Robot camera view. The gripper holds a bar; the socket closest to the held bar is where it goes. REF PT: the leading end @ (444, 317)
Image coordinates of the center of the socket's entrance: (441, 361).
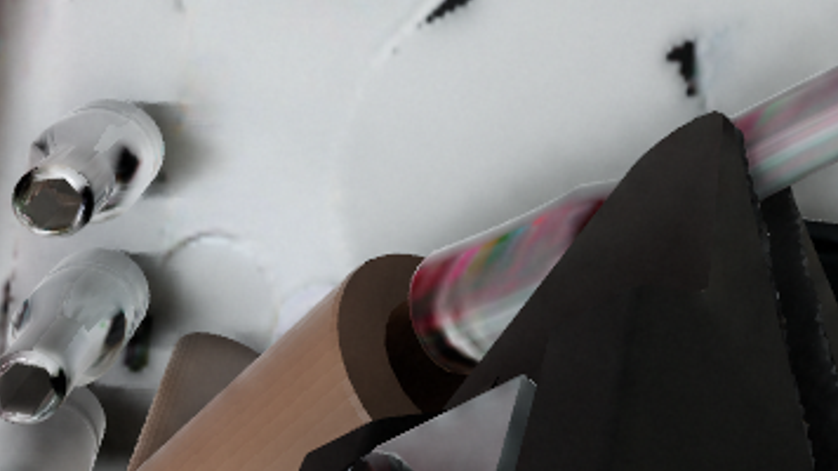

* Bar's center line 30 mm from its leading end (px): (770, 164)
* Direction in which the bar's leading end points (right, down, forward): [-0.76, 0.46, 0.45]
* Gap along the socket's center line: 2.3 mm
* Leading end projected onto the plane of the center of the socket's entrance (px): (425, 333)
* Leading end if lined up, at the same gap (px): (460, 346)

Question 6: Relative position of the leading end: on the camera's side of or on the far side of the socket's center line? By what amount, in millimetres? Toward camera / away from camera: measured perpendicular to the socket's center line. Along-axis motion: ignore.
Far side, 0.6 mm

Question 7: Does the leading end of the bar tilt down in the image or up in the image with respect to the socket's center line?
Up

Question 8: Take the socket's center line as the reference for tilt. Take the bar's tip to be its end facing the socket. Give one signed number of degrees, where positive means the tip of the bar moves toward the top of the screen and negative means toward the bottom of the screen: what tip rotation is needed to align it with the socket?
-12
